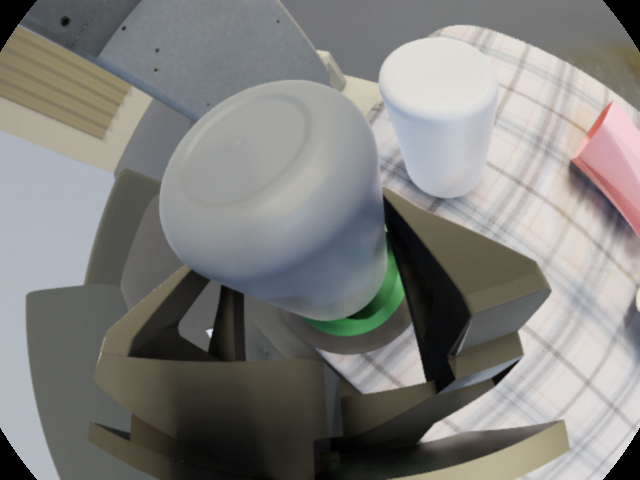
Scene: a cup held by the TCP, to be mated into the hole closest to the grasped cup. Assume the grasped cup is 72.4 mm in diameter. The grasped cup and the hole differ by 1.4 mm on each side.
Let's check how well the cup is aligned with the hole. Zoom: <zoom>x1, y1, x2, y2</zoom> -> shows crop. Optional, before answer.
<zoom>0, 20, 390, 410</zoom>
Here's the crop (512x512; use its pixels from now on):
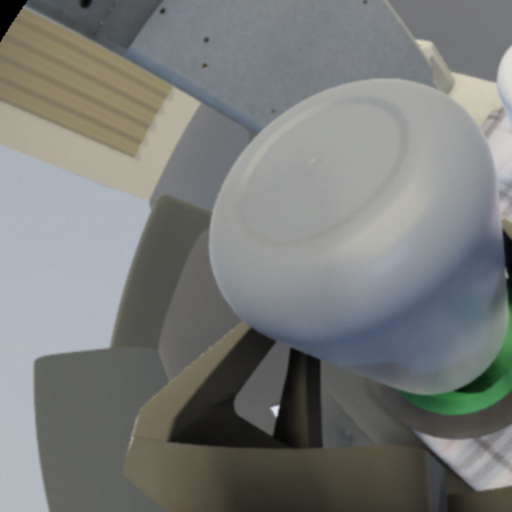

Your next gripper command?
Swing the cup's back end 13° down in the image and 9° away from the camera, pivoting on its leading end. Shift the cup 2.0 mm down in the image and 3.3 mm toward the camera. Then guide it straight in.

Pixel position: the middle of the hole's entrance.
[448, 324]

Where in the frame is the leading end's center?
[429, 315]

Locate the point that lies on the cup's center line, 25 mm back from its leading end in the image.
[415, 297]

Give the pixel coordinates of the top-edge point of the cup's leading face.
[451, 247]

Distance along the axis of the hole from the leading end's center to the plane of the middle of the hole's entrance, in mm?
16.9 mm

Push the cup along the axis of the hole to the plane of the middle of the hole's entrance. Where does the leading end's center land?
[443, 319]

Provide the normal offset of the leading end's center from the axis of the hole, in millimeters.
3.8 mm
